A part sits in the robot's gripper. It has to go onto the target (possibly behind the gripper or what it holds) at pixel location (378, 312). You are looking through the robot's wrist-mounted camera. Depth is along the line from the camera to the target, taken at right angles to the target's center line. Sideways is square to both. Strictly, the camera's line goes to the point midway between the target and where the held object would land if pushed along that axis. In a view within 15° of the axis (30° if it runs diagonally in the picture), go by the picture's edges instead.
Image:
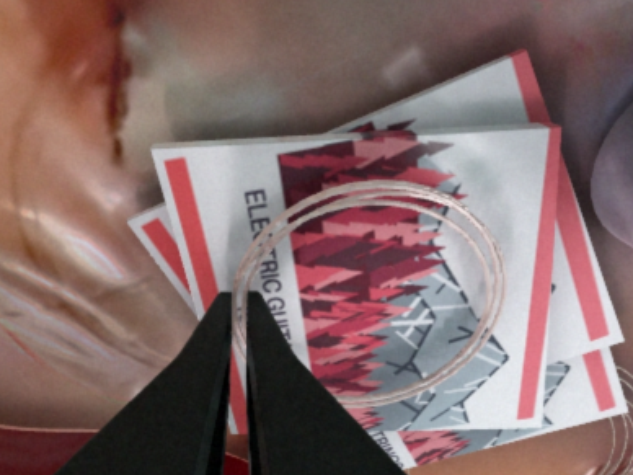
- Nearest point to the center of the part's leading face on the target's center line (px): (383, 325)
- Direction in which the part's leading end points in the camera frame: [0.02, -0.44, 0.90]
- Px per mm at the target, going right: 3.7
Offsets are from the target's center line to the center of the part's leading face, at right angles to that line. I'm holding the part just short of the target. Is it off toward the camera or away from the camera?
It's off toward the camera.
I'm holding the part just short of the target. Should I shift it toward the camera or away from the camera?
I should shift it away from the camera.
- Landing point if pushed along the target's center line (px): (361, 290)
